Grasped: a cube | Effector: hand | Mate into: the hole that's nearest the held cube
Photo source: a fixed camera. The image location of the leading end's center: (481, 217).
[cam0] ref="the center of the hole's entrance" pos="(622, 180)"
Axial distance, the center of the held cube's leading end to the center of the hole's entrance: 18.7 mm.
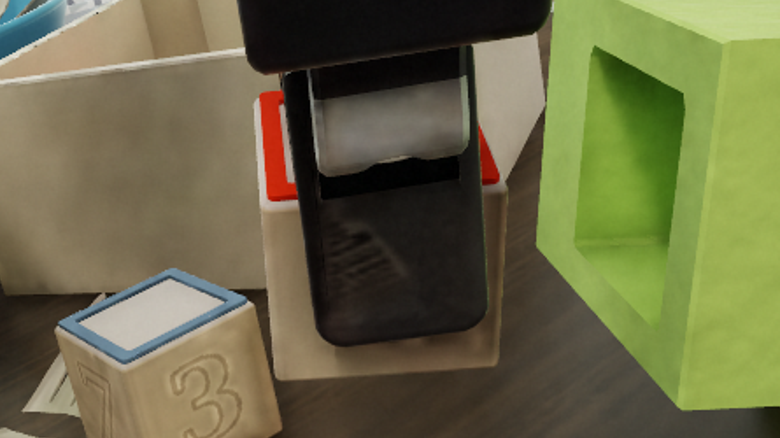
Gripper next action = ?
Tilt the cube's back end 5° nearer to the camera, pivoting on its leading end. Turn it 13° anticlockwise, as seen from its back end. Move the cube 4 mm toward the top of the picture and 3 mm nearer to the camera. Then guide it straight in.
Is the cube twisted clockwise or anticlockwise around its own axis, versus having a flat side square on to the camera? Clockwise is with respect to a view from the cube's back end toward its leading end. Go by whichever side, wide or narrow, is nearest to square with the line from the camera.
Clockwise
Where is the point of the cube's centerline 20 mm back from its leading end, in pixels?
(336, 228)
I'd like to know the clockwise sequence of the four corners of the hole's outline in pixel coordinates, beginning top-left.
(591, 43), (687, 95), (658, 334), (573, 246)
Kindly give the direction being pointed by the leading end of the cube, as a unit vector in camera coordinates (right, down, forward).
[0.99, -0.08, -0.09]
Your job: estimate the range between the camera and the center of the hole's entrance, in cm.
16.9 cm
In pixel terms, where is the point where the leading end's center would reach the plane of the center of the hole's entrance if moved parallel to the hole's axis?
(616, 210)
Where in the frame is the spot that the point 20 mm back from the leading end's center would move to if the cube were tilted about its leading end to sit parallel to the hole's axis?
(337, 224)
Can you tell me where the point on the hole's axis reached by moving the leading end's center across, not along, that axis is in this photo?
(485, 186)
